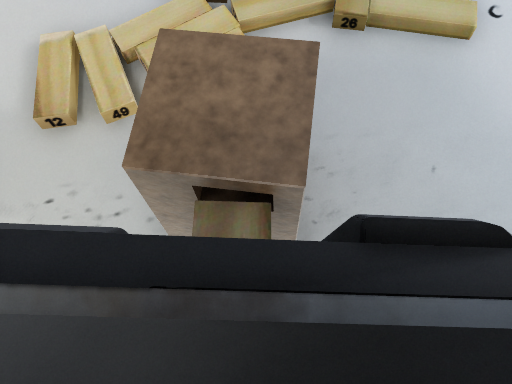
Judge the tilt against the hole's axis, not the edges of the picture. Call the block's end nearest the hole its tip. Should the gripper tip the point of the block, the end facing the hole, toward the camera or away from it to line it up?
Toward the camera
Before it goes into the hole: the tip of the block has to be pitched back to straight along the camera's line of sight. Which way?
Toward the lens
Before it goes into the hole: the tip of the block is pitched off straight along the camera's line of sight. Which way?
Away from the lens
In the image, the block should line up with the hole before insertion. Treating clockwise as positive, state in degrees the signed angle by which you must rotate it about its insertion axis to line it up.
-4.3°
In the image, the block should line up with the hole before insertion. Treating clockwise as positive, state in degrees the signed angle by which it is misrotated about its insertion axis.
+4.3°
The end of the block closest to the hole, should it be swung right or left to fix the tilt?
It should be swung right.
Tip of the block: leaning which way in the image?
Left
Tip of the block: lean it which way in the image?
Right
